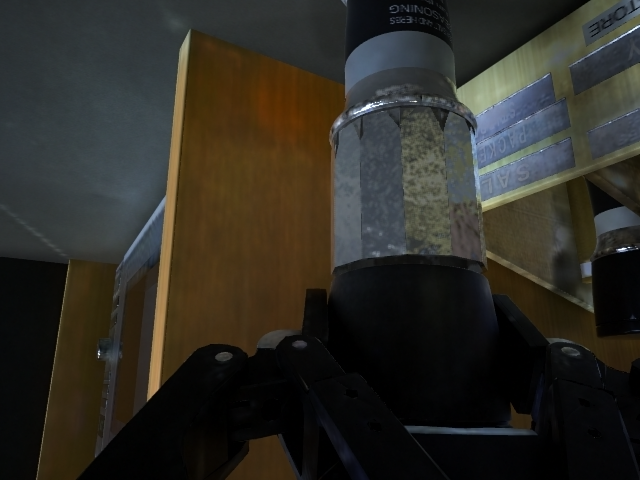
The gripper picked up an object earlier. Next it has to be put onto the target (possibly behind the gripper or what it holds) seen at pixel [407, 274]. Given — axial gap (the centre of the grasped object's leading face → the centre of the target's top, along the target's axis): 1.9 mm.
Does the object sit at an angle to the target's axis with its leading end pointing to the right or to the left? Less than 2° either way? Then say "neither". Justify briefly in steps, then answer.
Leading end at [407, 282]
30 mm back along its center line: [410, 375]
If it were straight, that would be at [412, 375]
The difference has a component of 2.4 px to the left
At about 3.22 px/mm, that's 2.4 / 3.22 = 0.7 mm
Its tail end leans asin(0.7 / 30) = 1° that way, so its leading end points to the right
Answer: neither
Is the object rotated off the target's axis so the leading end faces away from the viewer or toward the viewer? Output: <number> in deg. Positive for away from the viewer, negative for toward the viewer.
+1
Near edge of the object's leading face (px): [406, 262]
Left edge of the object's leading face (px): [331, 283]
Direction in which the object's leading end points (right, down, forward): [0.03, -0.95, 0.30]
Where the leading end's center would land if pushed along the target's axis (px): [407, 276]
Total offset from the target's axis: 4.4 mm
